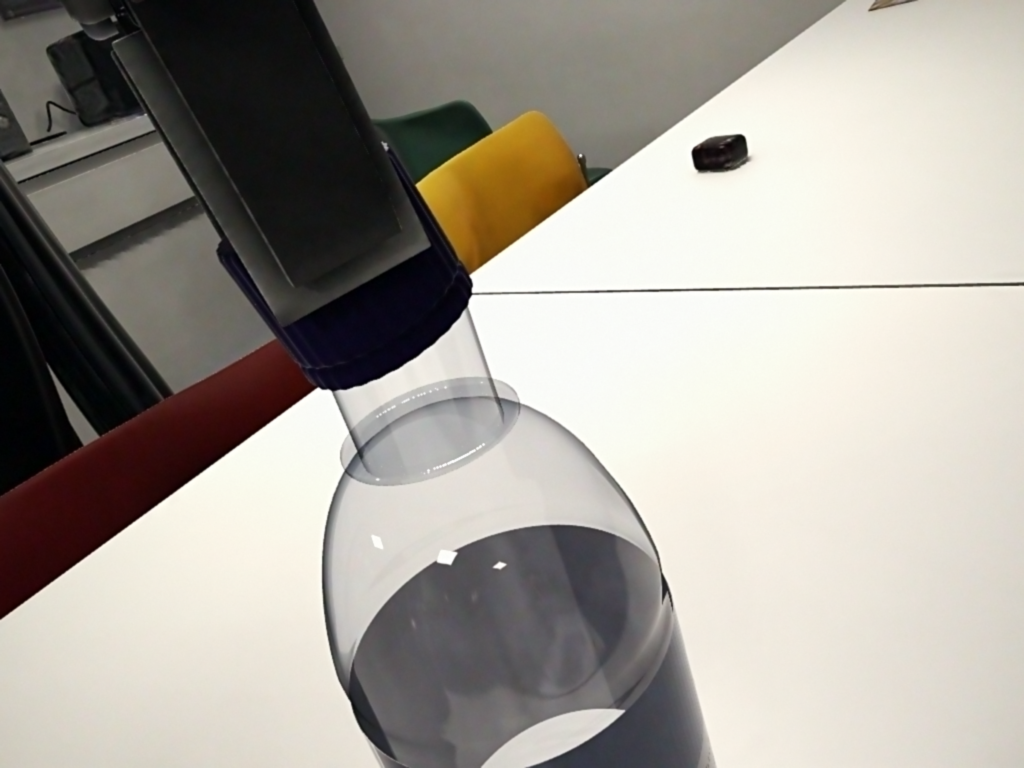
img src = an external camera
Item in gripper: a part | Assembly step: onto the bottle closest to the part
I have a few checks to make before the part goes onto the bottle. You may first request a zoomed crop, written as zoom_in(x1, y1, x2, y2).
zoom_in(210, 130, 620, 540)
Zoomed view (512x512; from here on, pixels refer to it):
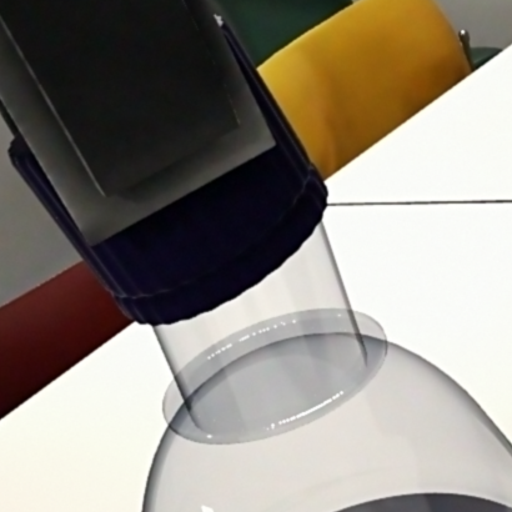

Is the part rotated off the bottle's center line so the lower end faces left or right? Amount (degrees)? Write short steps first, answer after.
Lower end at (227, 250)
10 mm back along its center line: (184, 186)
If it were straight, that would be at (199, 177)
The difference has a component of 17.6 px left
At about 8.28 px/mm, that's 17.6 / 8.28 = 2.1 mm
Its top leans asin(2.1 / 10) = 12° that way, so its lower end points right
=> Right, 12°

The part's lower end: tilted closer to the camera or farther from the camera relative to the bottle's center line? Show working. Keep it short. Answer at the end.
If it were straight, the part would be seen about 71° from end-on
It's seen about 69° from end-on
Its top leans 71 - 69 = 2° closer to the camera, so its lower end points farther from the camera
=> Farther

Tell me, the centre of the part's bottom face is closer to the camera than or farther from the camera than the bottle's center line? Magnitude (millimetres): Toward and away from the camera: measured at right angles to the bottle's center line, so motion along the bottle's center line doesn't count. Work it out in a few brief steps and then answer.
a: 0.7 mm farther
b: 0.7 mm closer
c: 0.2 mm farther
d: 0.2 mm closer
Lower end at (227, 250), bottle at (272, 366)
Gap along the axis ≈ 17.1 mm
Pushed straight on, it lands at (271, 364)
Its miss has a component of 2.3 px farther from the camera
Scale that way ≈ 3.3 px/mm
Offset = 2.3 / 3.3 = 0.7 mm
=> a

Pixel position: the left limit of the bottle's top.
(160, 409)
